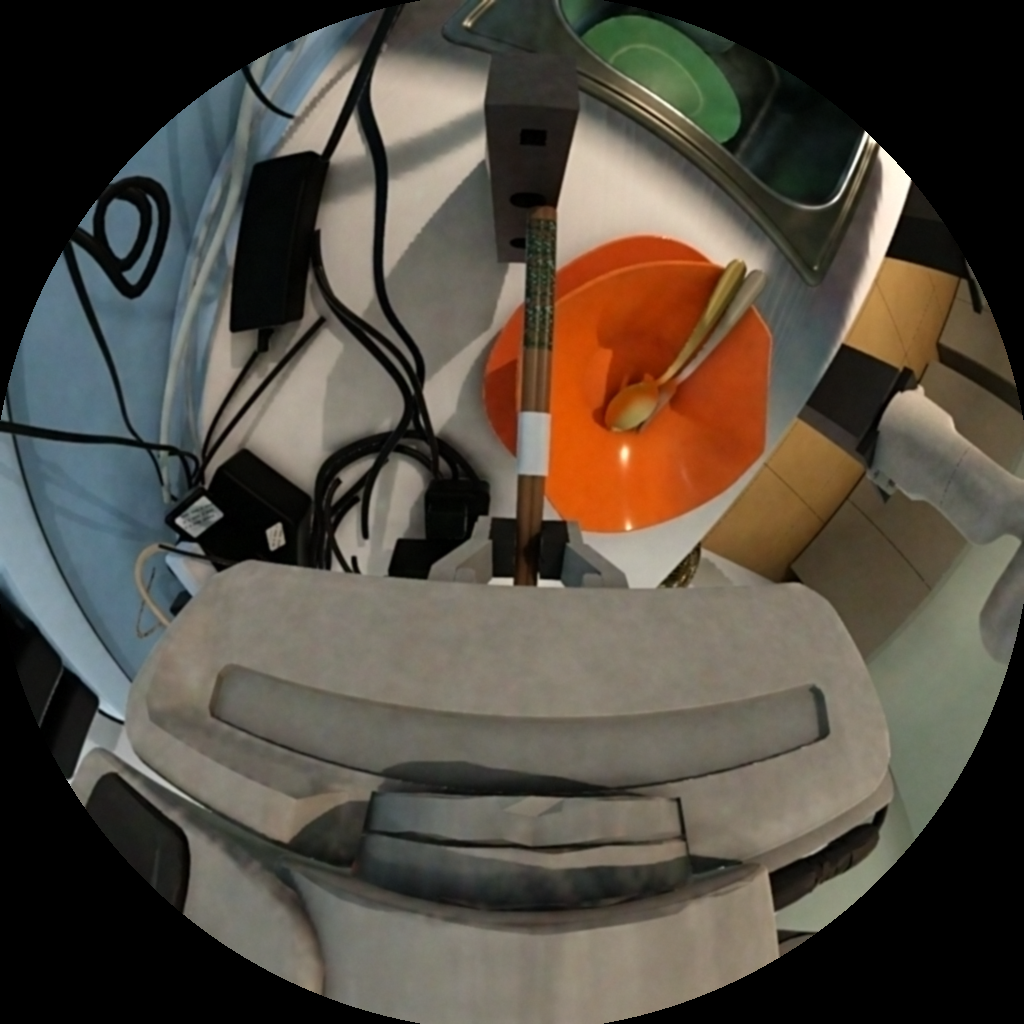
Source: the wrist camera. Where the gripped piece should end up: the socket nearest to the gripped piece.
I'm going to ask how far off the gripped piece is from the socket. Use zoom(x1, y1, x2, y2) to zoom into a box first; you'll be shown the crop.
zoom(480, 180, 610, 310)
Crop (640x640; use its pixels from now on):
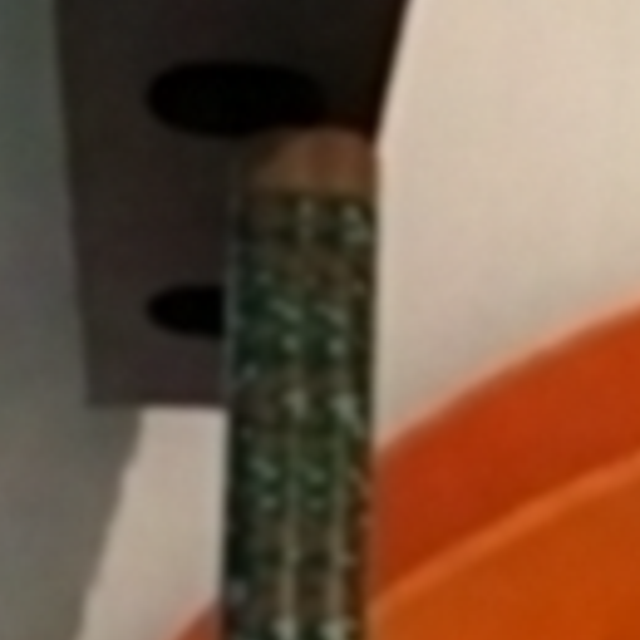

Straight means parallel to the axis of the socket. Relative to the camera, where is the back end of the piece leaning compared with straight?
Toward the camera

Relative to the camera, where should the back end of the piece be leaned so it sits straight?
Away from the camera

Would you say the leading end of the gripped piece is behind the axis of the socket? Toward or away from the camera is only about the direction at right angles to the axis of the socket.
Yes
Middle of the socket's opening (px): (236, 101)
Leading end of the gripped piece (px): (307, 156)
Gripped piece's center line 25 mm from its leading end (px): (301, 353)
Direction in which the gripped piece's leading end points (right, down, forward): [0.05, -0.99, -0.10]
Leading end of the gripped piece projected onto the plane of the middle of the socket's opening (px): (308, 114)
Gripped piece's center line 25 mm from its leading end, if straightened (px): (302, 370)
